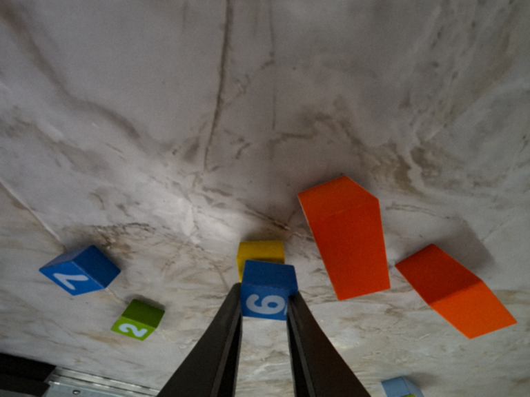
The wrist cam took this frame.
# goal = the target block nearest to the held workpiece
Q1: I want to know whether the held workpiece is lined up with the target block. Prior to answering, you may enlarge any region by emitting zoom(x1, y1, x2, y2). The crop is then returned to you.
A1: zoom(190, 220, 300, 330)
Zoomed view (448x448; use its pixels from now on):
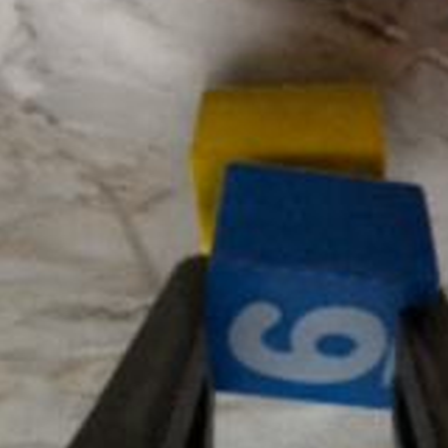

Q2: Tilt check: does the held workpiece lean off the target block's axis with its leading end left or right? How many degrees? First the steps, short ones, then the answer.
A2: Leading end at (310, 236)
10 mm back along its center line: (309, 302)
If it were straight, that would be at (310, 304)
The difference has a component of 1.0 px left
At about 7.53 px/mm, that's 1.0 / 7.53 = 0.1 mm
Its tail end leans asin(0.1 / 10) = 1° that way, so its leading end points right
=> Right, 1°

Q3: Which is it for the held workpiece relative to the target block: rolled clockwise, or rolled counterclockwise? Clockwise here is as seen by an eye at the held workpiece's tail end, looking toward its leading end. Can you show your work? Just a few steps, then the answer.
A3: Across its leading end, its midline runs from (215, 225) to (404, 248)
Matched to the target block, that would run from (215, 237) to (406, 236)
So it's rolled about 11° clockwise
=> Clockwise

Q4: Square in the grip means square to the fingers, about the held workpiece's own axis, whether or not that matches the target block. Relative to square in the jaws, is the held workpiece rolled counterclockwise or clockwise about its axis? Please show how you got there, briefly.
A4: Across its leading end, its midline runs from (215, 225) to (404, 248)
Square in the fingers, that would run from (215, 236) to (406, 237)
So it's rolled about 9° clockwise
=> Clockwise

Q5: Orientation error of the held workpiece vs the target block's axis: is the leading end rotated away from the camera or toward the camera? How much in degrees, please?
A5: Away, 1°

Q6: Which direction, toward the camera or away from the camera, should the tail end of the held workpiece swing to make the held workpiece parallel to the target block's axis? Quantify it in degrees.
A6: Away, 1°

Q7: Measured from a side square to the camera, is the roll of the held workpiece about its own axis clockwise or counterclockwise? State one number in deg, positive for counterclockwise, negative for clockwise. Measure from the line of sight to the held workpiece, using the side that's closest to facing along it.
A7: -8

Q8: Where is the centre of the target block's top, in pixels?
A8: (290, 223)

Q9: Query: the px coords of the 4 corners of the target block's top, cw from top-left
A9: (185, 158), (386, 154), (383, 281), (205, 284)

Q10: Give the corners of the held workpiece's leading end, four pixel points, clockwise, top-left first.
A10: (225, 155), (425, 180), (384, 308), (207, 287)

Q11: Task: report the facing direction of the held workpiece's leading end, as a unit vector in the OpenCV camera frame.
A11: [0.02, -0.43, 0.90]

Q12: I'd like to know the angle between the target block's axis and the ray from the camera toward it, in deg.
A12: 52°

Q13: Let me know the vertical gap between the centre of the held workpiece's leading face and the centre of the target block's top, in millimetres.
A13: 3.4 mm

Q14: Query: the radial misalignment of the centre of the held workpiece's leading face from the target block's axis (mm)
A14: 3.4 mm
